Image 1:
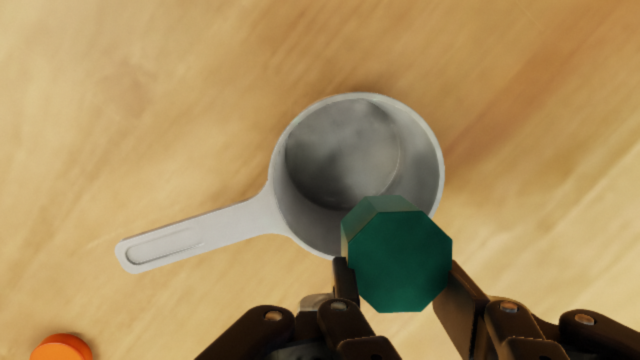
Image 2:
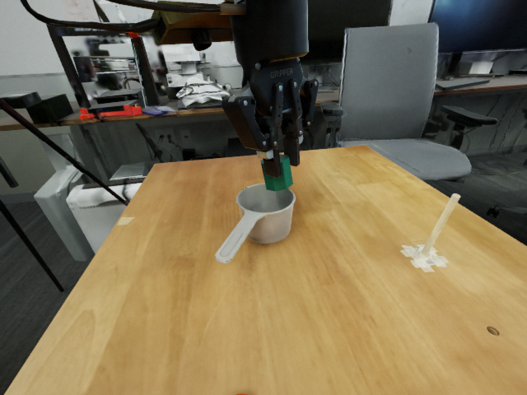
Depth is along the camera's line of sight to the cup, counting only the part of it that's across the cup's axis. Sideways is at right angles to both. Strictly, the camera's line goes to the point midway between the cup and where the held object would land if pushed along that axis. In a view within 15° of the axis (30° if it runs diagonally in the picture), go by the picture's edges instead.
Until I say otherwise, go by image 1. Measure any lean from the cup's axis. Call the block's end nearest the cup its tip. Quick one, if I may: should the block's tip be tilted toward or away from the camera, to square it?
Toward

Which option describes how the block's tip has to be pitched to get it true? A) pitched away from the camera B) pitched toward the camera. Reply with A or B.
B

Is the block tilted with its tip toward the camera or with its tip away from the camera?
It's tilted 10° with its tip away from the camera.

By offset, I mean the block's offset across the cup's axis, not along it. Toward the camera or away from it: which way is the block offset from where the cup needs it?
Away
